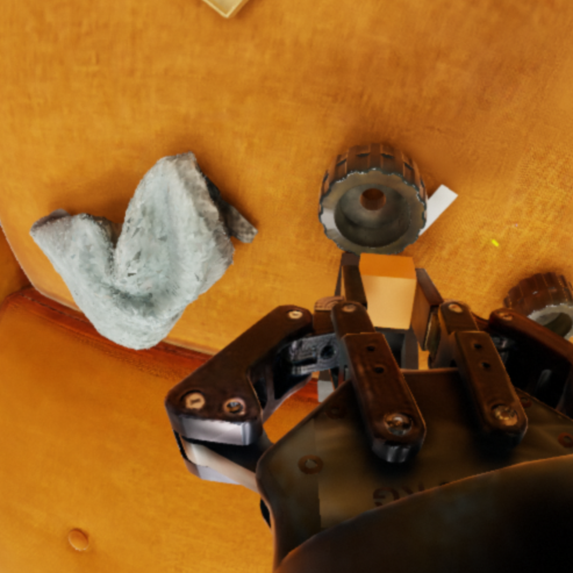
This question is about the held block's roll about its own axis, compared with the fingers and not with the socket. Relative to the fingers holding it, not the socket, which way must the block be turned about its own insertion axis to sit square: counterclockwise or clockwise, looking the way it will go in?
Counterclockwise
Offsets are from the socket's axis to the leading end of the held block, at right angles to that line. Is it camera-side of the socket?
No.
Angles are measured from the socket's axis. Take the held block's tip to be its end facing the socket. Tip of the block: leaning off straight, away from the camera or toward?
Toward
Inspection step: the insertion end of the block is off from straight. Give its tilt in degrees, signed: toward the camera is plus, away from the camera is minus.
15°
